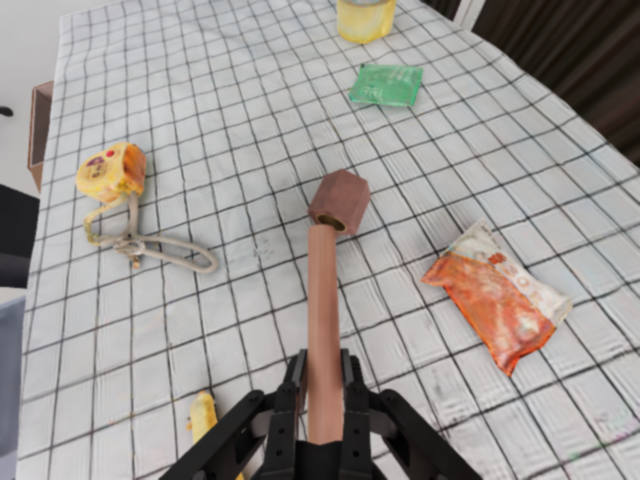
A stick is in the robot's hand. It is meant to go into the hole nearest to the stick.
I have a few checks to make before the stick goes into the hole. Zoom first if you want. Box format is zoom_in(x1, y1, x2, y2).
zoom_in(210, 190, 380, 360)
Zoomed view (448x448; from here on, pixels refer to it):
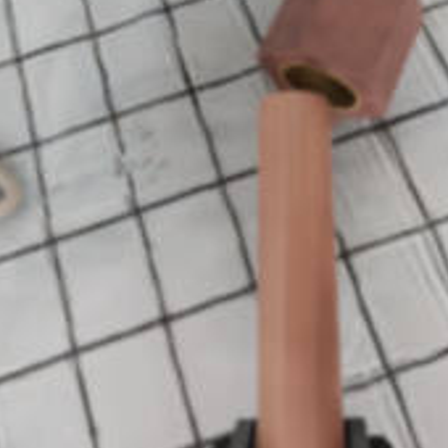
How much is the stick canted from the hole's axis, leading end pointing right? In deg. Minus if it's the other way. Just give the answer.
-24
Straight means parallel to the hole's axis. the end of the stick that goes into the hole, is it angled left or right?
left
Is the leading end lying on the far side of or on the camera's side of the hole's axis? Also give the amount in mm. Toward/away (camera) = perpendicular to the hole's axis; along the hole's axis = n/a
Can't tell exactly from this view: somewhere between 3 mm to the camera's side and 8 mm to the far side. A closer look or another angle would help.
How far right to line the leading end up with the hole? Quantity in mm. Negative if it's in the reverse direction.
6
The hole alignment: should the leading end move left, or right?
Right
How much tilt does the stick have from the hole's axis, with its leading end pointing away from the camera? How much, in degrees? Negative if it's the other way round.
4
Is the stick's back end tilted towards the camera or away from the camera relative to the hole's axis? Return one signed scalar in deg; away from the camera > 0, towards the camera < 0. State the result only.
-4
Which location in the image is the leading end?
(293, 102)
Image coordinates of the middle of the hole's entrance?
(319, 87)
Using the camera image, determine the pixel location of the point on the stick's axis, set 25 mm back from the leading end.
(294, 169)
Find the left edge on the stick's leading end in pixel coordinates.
(257, 101)
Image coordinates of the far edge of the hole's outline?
(313, 100)
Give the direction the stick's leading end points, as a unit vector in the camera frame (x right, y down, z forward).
[-0.02, -0.95, 0.32]
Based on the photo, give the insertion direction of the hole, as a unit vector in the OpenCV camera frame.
[0.40, -0.87, 0.29]
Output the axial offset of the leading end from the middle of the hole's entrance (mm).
8
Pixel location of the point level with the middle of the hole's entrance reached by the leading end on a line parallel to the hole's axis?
(302, 83)
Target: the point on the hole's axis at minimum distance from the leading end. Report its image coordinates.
(310, 107)
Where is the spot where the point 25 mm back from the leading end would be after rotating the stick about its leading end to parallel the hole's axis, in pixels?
(265, 164)
